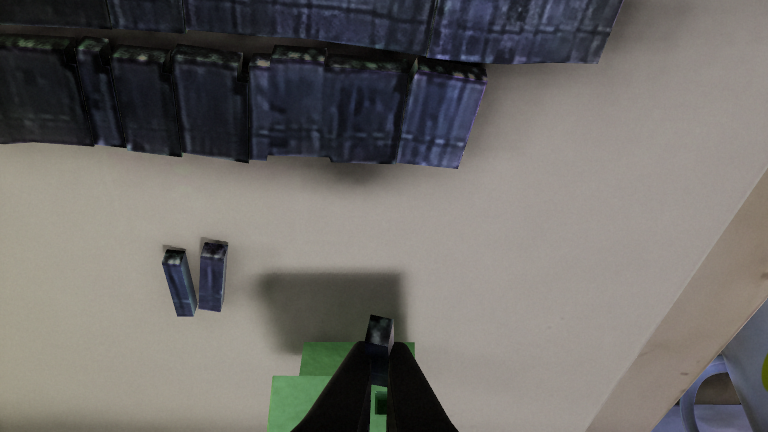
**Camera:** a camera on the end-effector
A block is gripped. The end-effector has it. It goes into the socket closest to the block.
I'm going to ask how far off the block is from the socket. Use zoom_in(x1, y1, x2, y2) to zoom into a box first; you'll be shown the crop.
zoom_in(290, 282, 440, 432)
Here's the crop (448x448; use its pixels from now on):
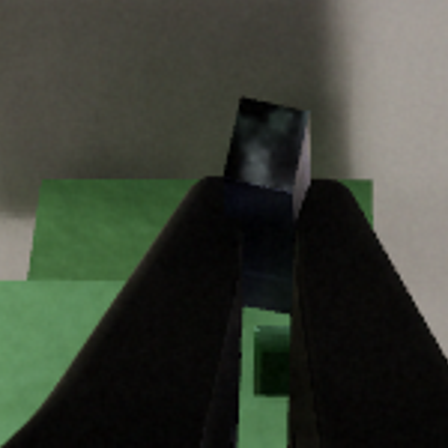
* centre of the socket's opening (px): (289, 360)
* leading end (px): (269, 274)
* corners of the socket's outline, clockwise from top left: (254, 325), (325, 326), (324, 396), (252, 395)
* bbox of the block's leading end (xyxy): [227, 233, 311, 316]
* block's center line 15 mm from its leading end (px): (254, 193)
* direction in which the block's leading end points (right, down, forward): [0.06, 0.55, 0.83]
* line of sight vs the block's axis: 19 degrees
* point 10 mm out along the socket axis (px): (284, 336)
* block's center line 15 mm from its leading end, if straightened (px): (257, 216)
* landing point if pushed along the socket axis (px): (286, 356)
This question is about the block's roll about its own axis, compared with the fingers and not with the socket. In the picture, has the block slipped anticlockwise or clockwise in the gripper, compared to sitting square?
clockwise
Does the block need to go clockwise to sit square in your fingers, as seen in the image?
No
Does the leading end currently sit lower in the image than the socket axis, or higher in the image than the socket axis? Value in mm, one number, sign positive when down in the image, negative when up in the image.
-0.4
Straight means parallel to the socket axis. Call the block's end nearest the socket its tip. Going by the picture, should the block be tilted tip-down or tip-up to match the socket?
tip-up
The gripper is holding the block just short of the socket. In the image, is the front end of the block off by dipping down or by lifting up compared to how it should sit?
down
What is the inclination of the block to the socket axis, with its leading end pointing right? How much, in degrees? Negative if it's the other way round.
+1
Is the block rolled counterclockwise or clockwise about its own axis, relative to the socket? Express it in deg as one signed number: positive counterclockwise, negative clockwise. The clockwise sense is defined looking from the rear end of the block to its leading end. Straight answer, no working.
-10
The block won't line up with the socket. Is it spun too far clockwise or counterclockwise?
It's spun 10° too far clockwise.
